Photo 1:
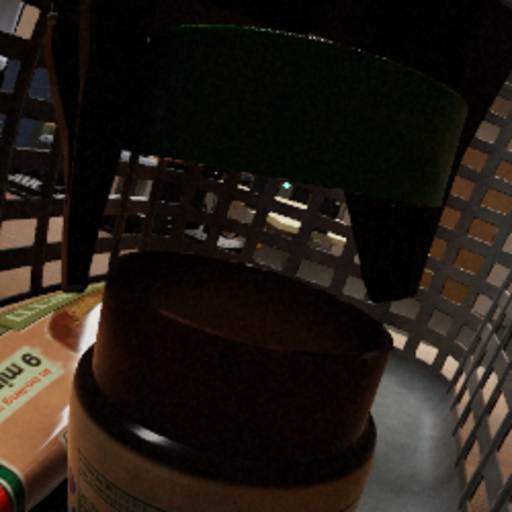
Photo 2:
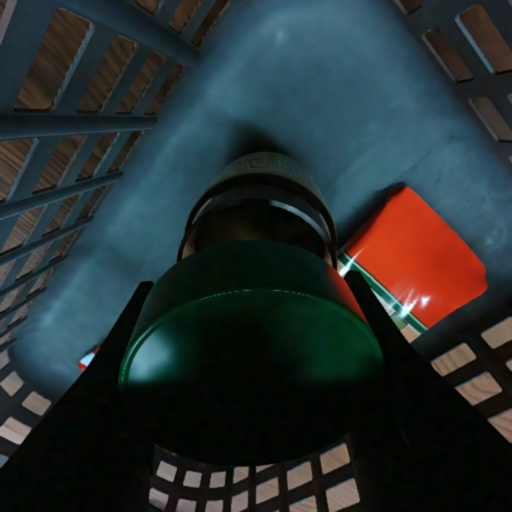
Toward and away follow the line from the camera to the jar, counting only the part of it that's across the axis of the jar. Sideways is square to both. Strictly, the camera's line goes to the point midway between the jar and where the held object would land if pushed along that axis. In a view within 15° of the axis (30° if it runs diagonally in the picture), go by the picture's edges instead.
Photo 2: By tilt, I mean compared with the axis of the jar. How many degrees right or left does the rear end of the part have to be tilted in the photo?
8° left.
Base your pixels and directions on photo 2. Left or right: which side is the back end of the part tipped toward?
Right
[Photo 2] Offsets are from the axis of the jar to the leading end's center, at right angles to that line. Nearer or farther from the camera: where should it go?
nearer
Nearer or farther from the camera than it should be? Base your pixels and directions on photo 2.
farther
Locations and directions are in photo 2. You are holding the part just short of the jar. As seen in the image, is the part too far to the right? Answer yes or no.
Yes
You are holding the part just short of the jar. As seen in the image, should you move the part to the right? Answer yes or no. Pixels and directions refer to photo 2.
No
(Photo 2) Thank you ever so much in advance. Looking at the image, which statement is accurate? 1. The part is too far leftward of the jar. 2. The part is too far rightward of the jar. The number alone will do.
2
